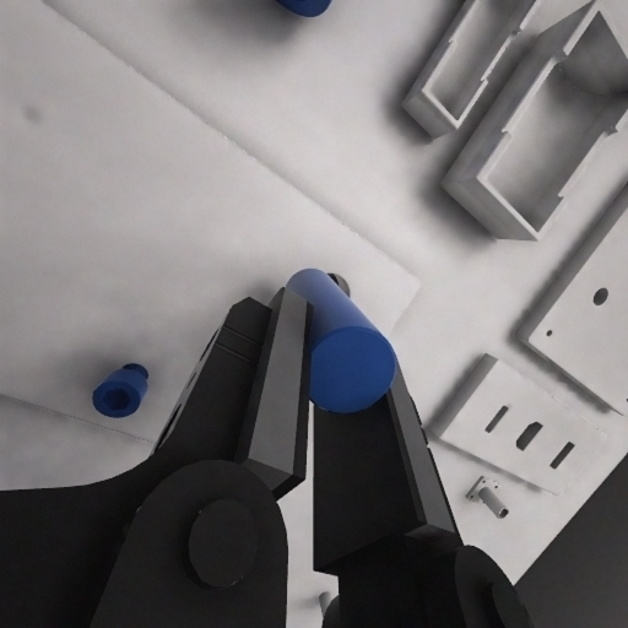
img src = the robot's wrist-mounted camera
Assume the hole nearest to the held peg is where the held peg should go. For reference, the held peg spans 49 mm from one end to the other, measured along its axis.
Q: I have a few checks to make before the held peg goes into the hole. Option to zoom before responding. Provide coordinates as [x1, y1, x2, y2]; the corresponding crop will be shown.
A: [210, 160, 430, 380]
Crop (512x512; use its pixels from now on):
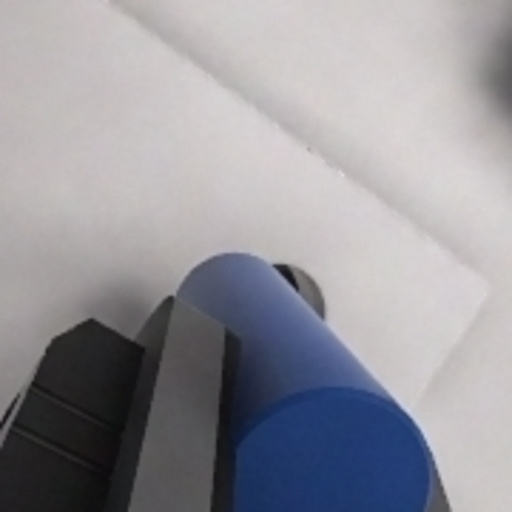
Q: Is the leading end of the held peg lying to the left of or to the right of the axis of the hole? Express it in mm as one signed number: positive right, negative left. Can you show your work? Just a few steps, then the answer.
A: Leading end at (233, 310), hole at (274, 317)
Gap along the axis ≈ 13.9 mm
Pushed straight in, it lands at (213, 291)
Its miss has a component of 60.8 px left
Scale that way ≈ 6.16 px/mm
Offset = 60.8 / 6.16 = 9.9 mm
Answer: -9.9
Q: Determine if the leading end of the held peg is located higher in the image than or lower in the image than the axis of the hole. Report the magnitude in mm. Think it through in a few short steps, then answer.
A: Leading end at (233, 310), hole at (274, 317)
Gap along the axis ≈ 13.9 mm
Pushed straight in, it lands at (213, 291)
Its miss has a component of 29.9 px toward the top of the picture
Scale that way ≈ 6.2 px/mm
Offset = 29.9 / 6.2 = 4.8 mm
Answer: Higher, 4.8 mm
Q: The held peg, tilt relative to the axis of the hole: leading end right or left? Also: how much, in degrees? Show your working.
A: Leading end at (233, 310)
30 mm back along its center line: (274, 394)
If it were straight, that would be at (301, 380)
The difference has a component of 26.4 px left
At about 10.02 px/mm, that's 26.4 / 10.02 = 2.6 mm
Its back end leans asin(2.6 / 30) = 5° that way, so its leading end points right
Answer: Right, 5 degrees
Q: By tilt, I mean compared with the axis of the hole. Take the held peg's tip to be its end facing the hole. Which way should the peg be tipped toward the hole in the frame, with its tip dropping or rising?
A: dropping
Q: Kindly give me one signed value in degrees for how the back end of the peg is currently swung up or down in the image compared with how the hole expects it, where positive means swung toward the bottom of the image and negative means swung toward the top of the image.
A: +2°
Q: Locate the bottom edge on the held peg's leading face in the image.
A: (232, 366)
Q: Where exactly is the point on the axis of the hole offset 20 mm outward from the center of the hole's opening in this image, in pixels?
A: (315, 352)
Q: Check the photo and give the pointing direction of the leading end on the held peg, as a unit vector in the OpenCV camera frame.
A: [-0.14, -0.33, 0.93]
